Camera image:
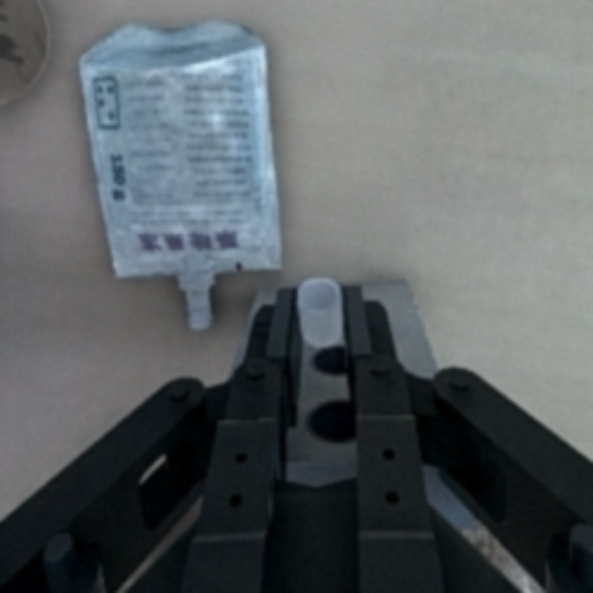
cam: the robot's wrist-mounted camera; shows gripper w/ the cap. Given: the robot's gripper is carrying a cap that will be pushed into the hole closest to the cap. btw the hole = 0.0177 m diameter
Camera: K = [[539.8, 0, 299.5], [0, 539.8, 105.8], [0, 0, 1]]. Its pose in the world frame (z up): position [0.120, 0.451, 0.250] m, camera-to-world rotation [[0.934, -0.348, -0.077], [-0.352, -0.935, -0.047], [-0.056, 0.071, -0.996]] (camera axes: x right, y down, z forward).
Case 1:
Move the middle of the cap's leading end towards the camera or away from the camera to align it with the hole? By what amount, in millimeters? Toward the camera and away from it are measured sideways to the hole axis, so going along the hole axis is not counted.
6.4 mm away
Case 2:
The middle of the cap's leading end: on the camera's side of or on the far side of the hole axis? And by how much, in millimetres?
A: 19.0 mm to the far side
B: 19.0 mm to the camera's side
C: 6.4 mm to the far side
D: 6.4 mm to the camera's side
D
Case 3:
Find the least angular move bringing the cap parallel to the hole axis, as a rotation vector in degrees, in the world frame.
[-23, 7, 0]
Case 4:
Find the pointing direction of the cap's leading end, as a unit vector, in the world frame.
[-0.26, -0.88, -0.40]
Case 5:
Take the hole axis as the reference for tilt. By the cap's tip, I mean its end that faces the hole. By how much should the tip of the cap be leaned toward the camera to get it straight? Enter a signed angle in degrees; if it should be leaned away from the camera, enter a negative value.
24°
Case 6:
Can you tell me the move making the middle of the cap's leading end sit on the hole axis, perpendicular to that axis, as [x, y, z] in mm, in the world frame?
[4.8, -1.4, -6.6]
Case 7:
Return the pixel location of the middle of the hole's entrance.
(339, 360)
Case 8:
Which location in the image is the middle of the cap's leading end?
(322, 332)
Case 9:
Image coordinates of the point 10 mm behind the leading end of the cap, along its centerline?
(320, 310)
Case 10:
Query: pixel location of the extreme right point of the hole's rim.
(365, 358)
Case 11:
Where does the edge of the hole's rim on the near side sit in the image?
(340, 374)
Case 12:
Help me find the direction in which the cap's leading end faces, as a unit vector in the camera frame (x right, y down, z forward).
[0.08, 0.88, 0.46]
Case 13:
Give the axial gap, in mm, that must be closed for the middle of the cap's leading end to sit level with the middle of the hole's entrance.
13.6 mm
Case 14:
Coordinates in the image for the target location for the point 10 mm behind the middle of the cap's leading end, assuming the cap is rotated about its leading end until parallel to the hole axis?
(320, 303)
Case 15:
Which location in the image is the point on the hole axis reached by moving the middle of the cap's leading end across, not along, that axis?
(336, 322)
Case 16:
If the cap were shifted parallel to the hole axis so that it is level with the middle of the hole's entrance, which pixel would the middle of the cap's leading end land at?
(324, 371)
